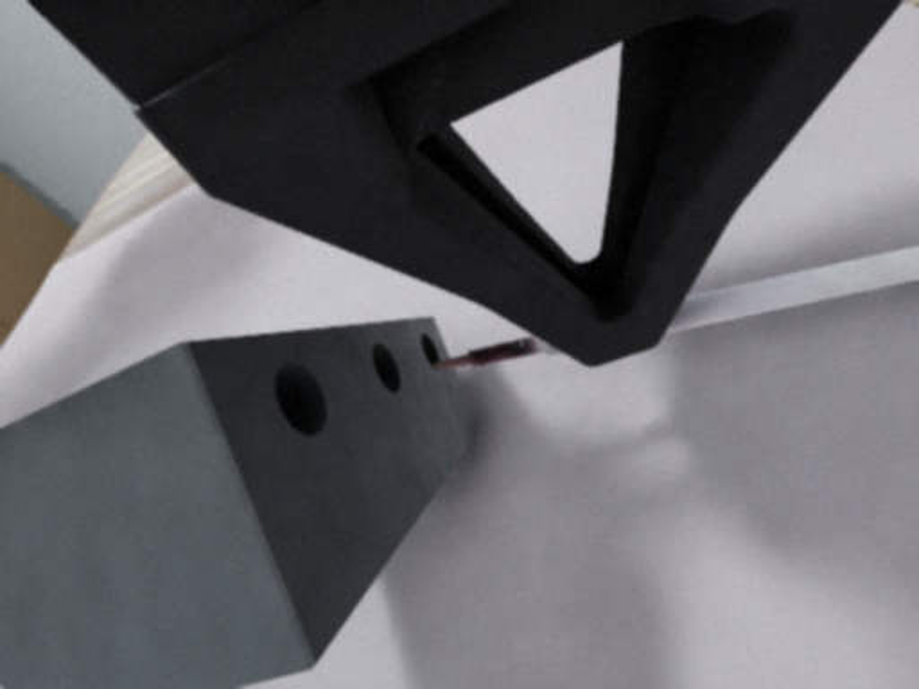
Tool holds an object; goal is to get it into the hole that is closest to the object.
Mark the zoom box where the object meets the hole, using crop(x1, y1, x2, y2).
crop(360, 220, 600, 460)
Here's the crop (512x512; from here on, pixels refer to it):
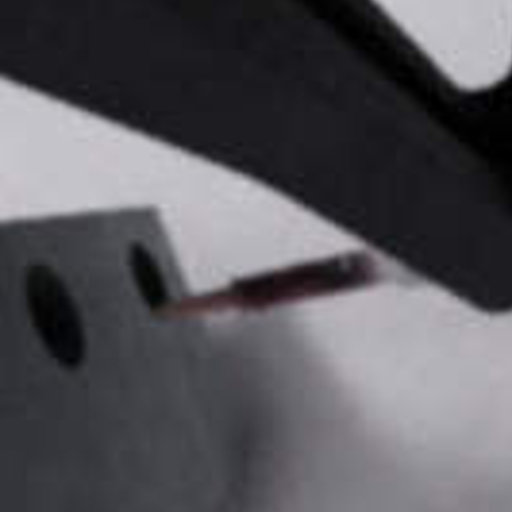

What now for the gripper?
Swing the object's tail end 10° up in the image and 8° toward the camera, pivoting on its leading end. Move the object 3.3 mm up in the image and 5.3 mm toward the camera. Then push it straight in.
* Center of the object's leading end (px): (154, 314)
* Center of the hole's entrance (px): (56, 315)
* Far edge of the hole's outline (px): (76, 308)
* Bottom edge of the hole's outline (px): (78, 369)
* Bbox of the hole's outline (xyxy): [25, 261, 85, 370]
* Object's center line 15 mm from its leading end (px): (308, 281)
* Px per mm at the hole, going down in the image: 10.9
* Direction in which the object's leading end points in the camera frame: [-0.97, 0.21, 0.09]
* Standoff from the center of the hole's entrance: 7.1 mm
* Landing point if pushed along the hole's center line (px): (89, 340)
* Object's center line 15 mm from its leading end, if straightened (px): (299, 256)
